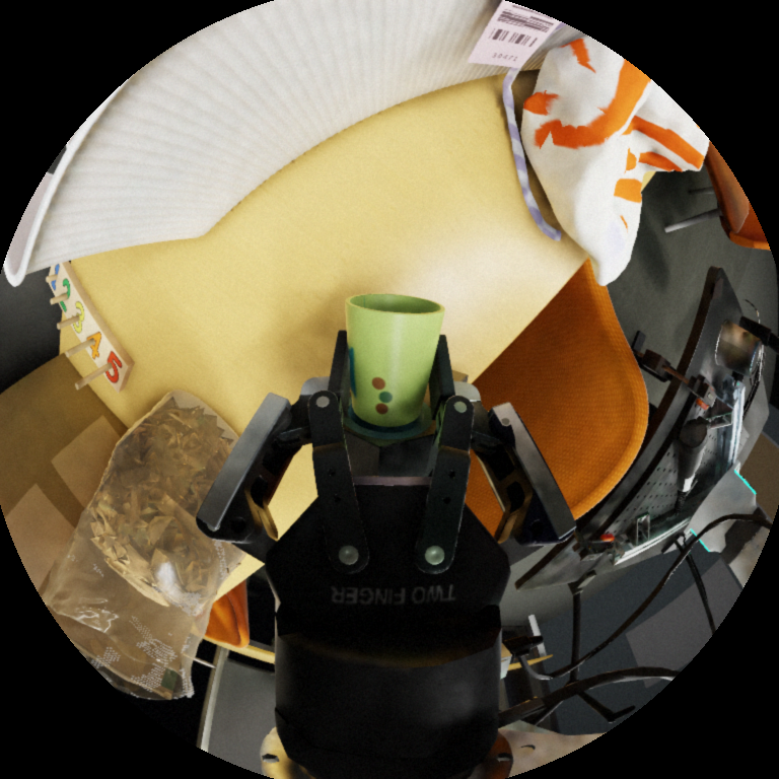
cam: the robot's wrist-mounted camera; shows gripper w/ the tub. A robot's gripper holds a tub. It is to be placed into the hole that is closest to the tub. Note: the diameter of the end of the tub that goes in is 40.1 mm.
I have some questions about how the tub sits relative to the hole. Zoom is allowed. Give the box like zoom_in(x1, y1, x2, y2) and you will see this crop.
zoom_in(310, 250, 500, 440)
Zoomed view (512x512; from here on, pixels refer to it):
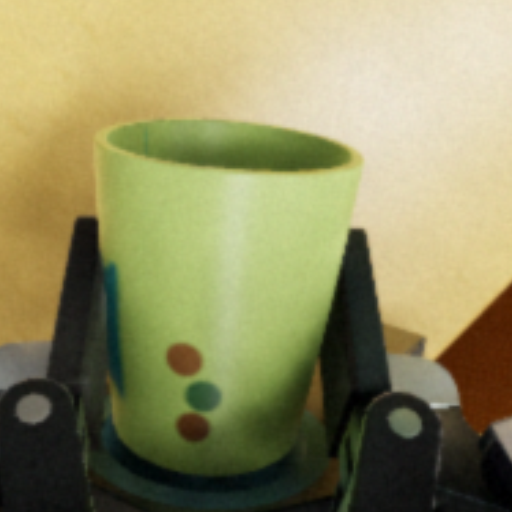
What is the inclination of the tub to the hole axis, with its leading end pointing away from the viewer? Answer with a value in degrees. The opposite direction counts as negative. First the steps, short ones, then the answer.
If it were straight, the tub would be seen about 60° from end-on
It's seen about 57° from end-on
Its rear end leans 60 - 57 = 3° toward the viewer, so its leading end points away from the viewer
=> 3
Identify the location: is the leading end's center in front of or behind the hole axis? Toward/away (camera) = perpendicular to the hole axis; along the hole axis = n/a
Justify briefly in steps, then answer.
Leading end at (206,423), hole at (204,433)
Gap along the axis ≈ 3.5 mm
Pushed straight in, it lands at (204,438)
Its miss has a component of 5.0 px toward the viewer
Scale that way ≈ 2.53 px/mm
Offset = 5.0 / 2.53 = 2.0 mm
=> in front
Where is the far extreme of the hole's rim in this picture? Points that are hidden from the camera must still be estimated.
(208,388)
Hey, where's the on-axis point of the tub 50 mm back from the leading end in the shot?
(227,172)
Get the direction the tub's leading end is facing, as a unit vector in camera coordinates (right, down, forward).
[-0.07, 0.87, 0.48]
